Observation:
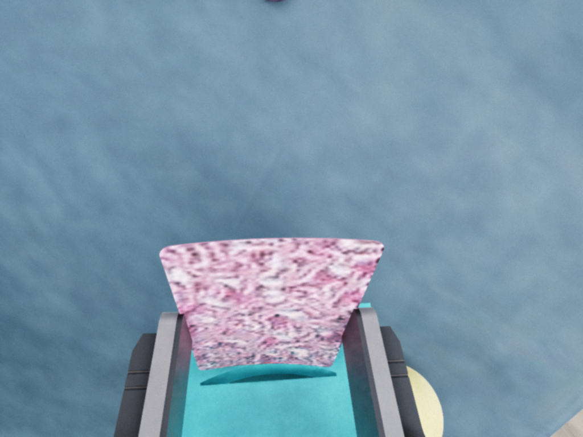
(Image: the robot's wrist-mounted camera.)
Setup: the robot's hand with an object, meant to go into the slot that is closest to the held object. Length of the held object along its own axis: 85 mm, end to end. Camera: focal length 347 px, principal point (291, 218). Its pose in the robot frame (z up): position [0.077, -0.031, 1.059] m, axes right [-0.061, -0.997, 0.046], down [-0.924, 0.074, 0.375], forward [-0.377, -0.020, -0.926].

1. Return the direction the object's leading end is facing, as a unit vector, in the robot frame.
[-0.89, 0.12, -0.44]

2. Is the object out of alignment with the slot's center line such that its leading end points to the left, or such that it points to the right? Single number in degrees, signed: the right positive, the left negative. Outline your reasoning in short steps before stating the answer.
Leading end at (266, 366)
50 mm back along its center line: (270, 310)
If it were straight, that would be at (252, 311)
The difference has a component of 18.2 px to the right
At about 3.22 px/mm, that's 18.2 / 3.22 = 5.7 mm
Its back end leans asin(5.7 / 50) = 7° that way, so its leading end points to the left
Answer: -7

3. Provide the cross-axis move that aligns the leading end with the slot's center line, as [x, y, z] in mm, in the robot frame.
[0.2, 0.0, -0.4]

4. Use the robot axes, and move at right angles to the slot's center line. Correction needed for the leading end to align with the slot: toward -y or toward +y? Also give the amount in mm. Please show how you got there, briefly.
Move to the right ≈ 0.1 mm, along [0.10, -0.97, -0.21]
Move away from the viewer ≈ 0.4 mm, along [0.43, 0.23, -0.87]
y: 0.1 × -0.97 + 0.4 × 0.23 = 0.0 mm
Answer: 0.0 mm
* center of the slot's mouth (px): (268, 372)
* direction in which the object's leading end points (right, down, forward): [-0.08, 0.67, 0.74]
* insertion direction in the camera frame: [0.03, 0.66, 0.75]
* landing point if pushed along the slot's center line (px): (268, 373)
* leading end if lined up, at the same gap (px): (266, 365)
